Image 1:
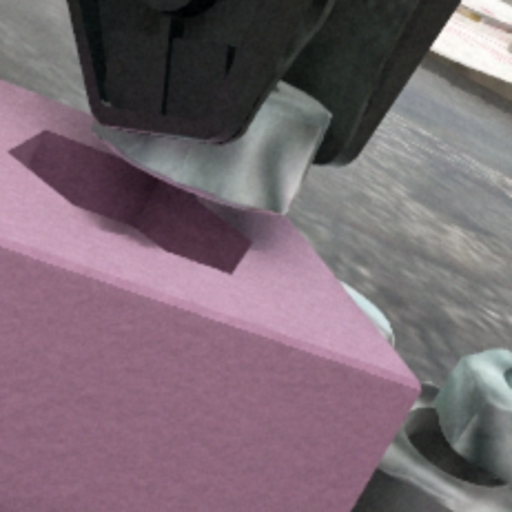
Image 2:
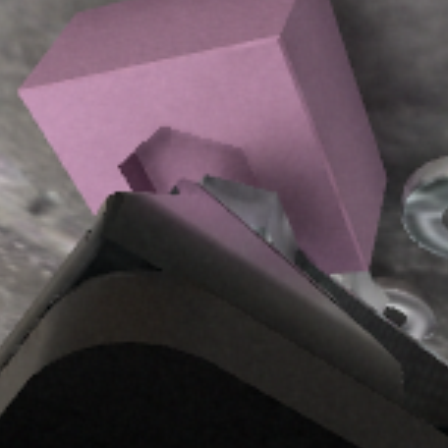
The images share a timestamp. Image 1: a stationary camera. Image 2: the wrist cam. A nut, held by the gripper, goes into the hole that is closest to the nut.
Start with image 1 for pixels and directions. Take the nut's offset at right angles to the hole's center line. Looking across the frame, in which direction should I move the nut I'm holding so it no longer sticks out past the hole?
To the left.
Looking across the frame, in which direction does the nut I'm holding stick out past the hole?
To the right.
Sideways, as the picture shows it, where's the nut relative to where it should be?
Too far right
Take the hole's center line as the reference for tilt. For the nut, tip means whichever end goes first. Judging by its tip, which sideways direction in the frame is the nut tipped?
Right
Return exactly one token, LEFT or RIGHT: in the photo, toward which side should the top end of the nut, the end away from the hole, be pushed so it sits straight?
RIGHT
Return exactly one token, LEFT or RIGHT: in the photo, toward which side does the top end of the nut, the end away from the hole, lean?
LEFT
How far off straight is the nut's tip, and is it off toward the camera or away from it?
3°, toward the camera
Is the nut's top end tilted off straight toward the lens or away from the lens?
Away from the lens, 3 degrees.
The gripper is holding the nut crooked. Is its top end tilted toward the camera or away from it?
away
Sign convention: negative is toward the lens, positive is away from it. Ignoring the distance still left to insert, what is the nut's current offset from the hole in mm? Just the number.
7.5
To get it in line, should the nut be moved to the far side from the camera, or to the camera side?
To the camera side, 7.5 mm.
